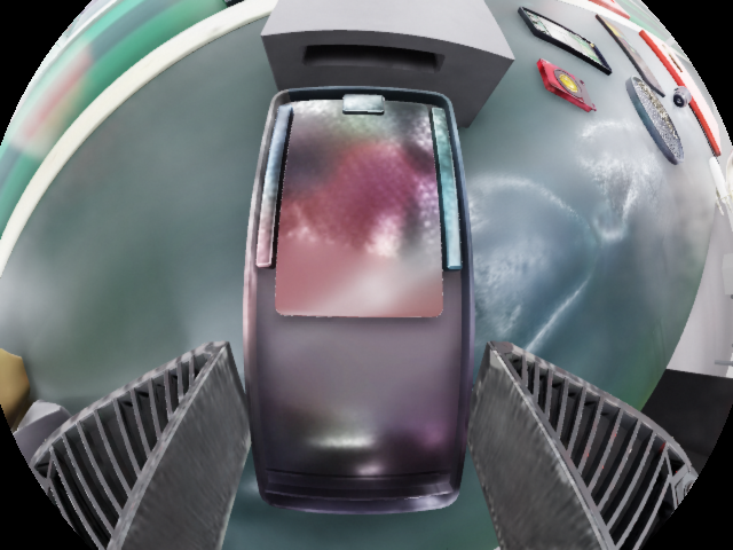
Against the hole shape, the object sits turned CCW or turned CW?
CCW
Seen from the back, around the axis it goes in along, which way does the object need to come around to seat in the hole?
Clockwise
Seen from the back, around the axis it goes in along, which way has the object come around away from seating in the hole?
Counterclockwise
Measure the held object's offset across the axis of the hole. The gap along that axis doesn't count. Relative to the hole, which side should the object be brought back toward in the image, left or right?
Right
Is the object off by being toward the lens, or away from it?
Toward the lens, 7.3 mm.
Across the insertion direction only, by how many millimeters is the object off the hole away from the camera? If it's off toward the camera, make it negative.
-7.3 mm
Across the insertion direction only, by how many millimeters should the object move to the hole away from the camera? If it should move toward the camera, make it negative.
+7.3 mm
